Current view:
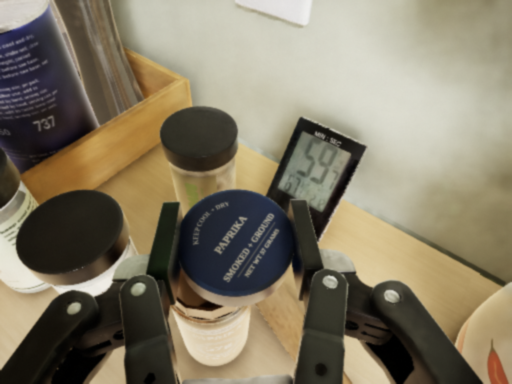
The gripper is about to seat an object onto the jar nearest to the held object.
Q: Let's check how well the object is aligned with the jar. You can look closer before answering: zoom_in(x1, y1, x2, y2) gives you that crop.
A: zoom_in(90, 114, 360, 384)
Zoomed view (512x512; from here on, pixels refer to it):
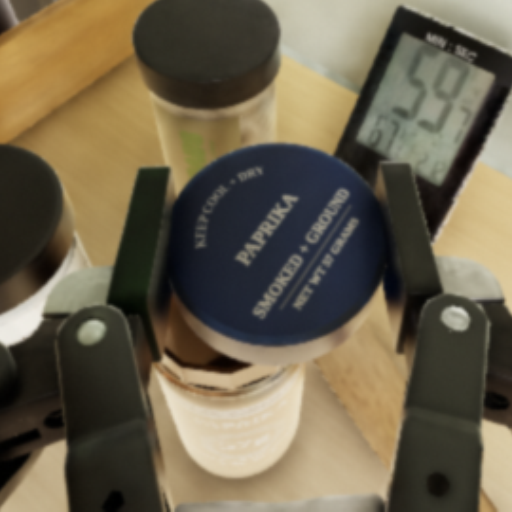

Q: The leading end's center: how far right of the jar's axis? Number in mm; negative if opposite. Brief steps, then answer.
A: Leading end at (277,258), jar at (225,287)
Gap along the axis ≈ 13.2 mm
Pushed straight on, it lands at (277,285)
Its miss has a component of 52.1 px right
Scale that way ≈ 4.0 px/mm
Offset = 52.1 / 4.0 = 13.0 mm
Answer: 13.0

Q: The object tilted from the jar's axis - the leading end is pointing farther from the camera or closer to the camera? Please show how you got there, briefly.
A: If it were straight, the object would be seen about 29° from end-on
It's seen about 25° from end-on
Its tail end leans 29 - 25 = 4° closer to the camera, so its leading end points farther from the camera
Answer: farther
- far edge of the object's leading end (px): (267,170)
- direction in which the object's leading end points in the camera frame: [-0.04, 0.57, 0.82]
